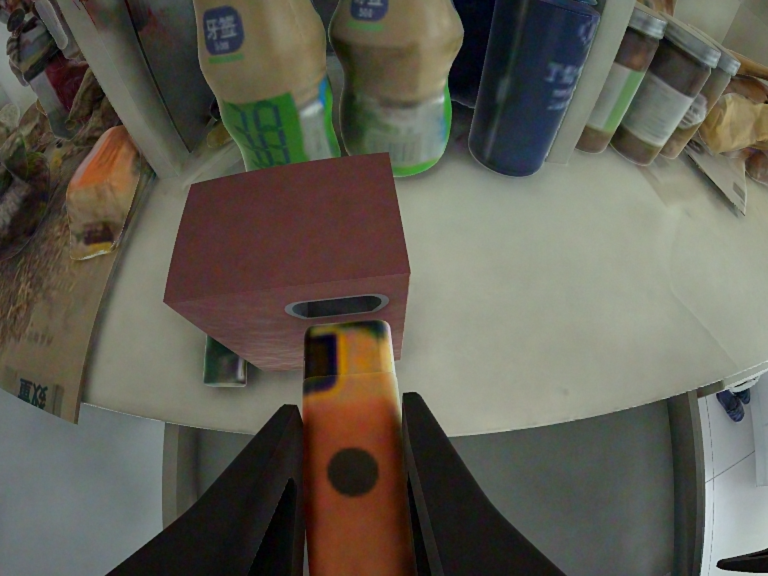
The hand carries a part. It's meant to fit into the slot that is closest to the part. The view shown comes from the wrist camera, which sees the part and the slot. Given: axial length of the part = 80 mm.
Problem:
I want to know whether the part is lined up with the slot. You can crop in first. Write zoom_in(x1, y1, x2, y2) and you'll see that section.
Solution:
zoom_in(130, 196, 510, 576)
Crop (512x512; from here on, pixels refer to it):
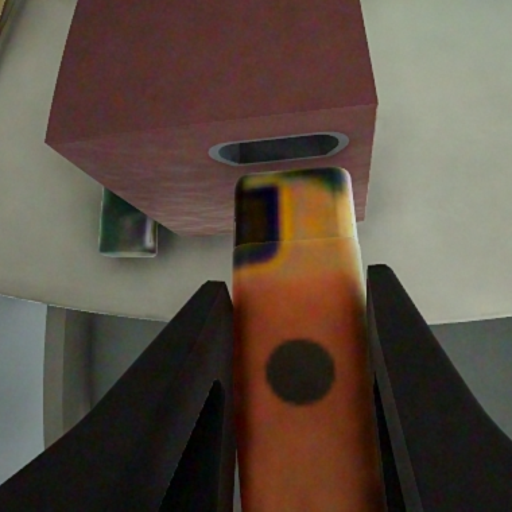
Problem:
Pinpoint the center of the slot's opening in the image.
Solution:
(278, 150)
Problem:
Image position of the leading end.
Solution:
(292, 179)
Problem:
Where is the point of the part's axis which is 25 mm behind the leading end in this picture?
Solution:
(298, 307)
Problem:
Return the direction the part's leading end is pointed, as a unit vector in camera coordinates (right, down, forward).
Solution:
[-0.09, -0.81, 0.58]
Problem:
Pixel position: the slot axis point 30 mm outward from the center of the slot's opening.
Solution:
(291, 308)
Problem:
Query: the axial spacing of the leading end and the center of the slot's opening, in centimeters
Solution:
0.5
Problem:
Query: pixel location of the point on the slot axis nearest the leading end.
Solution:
(280, 176)
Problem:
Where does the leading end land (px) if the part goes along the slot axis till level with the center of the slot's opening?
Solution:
(290, 154)
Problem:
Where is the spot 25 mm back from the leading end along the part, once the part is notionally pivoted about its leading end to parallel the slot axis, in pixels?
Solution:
(304, 310)
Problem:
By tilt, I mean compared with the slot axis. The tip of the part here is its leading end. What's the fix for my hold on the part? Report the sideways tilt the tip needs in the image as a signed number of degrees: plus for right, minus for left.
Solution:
-2°
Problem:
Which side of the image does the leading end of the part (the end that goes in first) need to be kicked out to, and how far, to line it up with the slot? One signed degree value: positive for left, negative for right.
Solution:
2°
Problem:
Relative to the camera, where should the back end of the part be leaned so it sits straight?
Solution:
Away from the camera
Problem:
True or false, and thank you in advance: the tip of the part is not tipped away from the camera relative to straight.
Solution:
False
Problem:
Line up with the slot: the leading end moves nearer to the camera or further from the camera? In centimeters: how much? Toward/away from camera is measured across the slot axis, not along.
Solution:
0.2 cm nearer
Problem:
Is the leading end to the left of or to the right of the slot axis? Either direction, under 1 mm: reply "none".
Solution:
Right
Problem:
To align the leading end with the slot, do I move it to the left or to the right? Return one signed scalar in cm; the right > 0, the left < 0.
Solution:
-0.2
